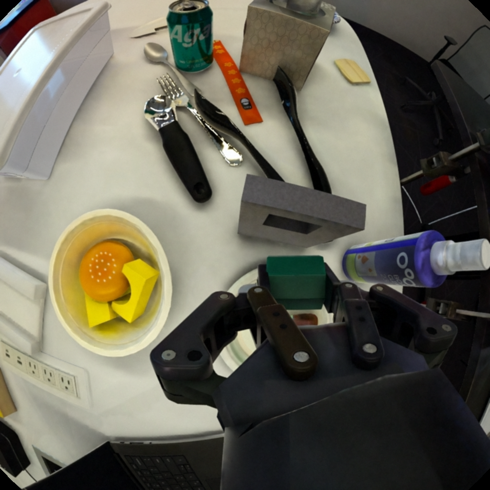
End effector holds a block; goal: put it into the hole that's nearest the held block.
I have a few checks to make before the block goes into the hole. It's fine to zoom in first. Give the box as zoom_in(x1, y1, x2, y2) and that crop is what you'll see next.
zoom_in(220, 180, 400, 360)
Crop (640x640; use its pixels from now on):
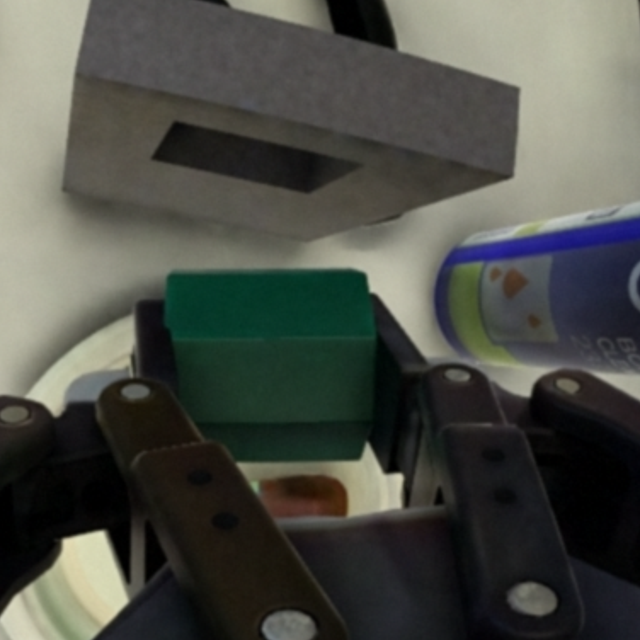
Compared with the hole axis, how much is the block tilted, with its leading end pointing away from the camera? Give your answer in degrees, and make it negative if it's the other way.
-9
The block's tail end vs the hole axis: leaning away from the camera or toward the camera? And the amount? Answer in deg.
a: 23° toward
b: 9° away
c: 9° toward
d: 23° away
b
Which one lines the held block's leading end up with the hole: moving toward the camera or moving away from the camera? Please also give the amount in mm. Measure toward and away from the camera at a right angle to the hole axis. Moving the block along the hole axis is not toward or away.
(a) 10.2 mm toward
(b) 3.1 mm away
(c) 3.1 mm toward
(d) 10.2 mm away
d
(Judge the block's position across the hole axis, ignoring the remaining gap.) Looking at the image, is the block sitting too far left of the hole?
No
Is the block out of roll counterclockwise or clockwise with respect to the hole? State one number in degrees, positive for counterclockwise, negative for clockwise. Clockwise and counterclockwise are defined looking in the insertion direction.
11
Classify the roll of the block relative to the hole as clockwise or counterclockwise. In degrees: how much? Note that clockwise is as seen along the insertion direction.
counterclockwise, 11°
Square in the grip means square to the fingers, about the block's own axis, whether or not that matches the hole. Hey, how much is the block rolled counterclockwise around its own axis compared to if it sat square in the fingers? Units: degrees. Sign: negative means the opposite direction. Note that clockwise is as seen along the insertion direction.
7
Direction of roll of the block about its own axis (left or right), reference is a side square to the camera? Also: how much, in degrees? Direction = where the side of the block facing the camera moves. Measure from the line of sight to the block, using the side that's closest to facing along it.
right, 4°
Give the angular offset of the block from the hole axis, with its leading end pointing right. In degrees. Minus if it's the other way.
-10
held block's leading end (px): (265, 271)
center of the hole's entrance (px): (249, 161)
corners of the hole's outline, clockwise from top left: (174, 120), (366, 164), (308, 193), (149, 159)
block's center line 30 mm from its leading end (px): (263, 414)
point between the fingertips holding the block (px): (252, 336)
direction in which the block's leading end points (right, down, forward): [-0.01, -1.00, -0.01]
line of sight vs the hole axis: 76°
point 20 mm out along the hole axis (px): (234, 249)
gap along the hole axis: 24.6 mm
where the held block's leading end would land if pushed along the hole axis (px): (284, 155)
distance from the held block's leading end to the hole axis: 12.5 mm
